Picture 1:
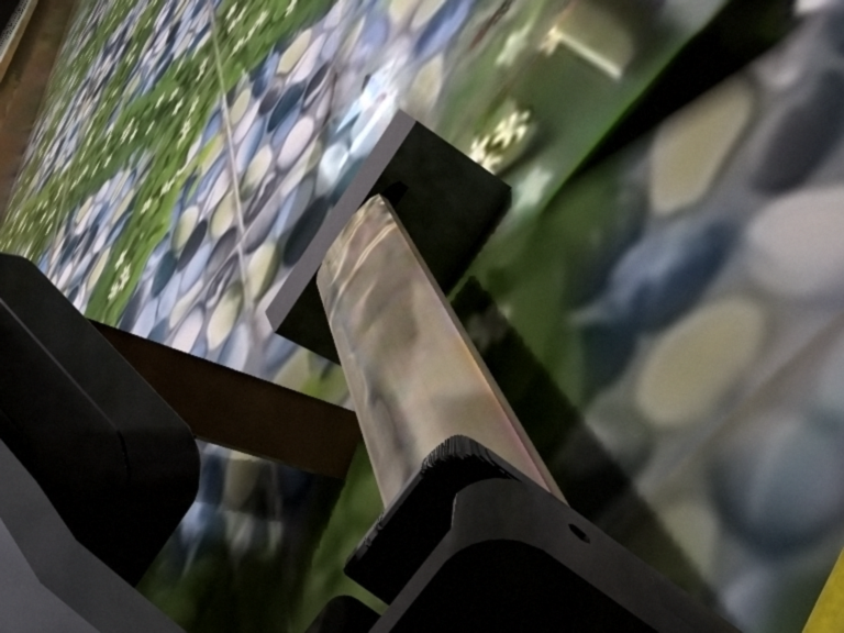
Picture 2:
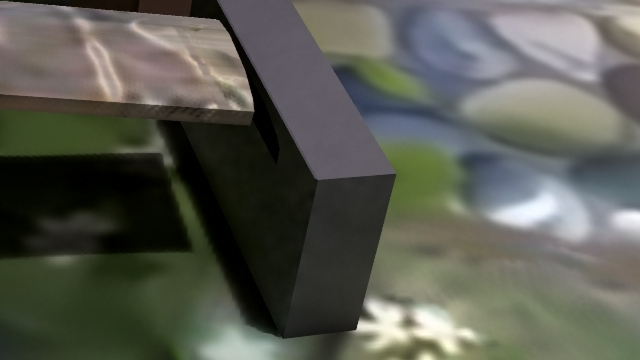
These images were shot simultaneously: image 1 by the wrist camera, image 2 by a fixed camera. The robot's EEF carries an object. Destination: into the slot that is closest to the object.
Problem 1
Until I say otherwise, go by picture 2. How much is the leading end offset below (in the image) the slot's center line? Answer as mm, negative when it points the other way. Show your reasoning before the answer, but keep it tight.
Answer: Leading end at (233,64), slot at (252,99)
Gap along the axis ≈ 4.1 mm
Pushed straight in, it lands at (247,64)
Its miss has a component of 35.9 px toward the top of the picture
Scale that way ≈ 3.55 px/mm
Offset = 35.9 / 3.55 = 10.1 mm
Answer: -10.1

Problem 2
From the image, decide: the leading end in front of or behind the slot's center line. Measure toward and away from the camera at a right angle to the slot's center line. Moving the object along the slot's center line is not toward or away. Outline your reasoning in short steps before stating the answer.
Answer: Picture 2: leading end at (233,64), slot at (252,99)
Picture 1: leading end at (348,238), slot at (368,228)
Let g be the gap along the axis, d the offset away from picture 2's camera, and s the offset downward in picture 2
s ≈ -10.1 mm
In picture 2 it looks 4.7 mm out along the axis: 0.94 g + 0.34 d = 4.7
In picture 1 it looks -9.4 mm across the axis (right is positive): -0.62 d + 0.79 s = -9.4
Solving: g = 4.2 mm, d = 2.3 mm
Answer: Behind

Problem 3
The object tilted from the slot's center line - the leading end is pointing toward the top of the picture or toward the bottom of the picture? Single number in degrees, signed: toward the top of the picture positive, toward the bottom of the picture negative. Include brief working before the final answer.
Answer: Leading end at (233,64)
50 mm back along its center line: (58,51)
If it were straight, that would be at (58,73)
The difference has a component of 22.2 px toward the top of the picture
At about 3.72 px/mm, that's 22.2 / 3.72 = 6.0 mm
Its back end leans asin(6.0 / 50) = 7° that way, so its leading end points toward the bottom of the picture
Answer: -7
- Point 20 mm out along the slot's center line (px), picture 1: (382,243)
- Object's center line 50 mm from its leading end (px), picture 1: (367,284)
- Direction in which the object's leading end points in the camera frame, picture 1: [-0.21, -0.41, 0.89]
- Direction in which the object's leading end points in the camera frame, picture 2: [0.92, 0.04, 0.38]
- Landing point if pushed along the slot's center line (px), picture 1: (345,235)
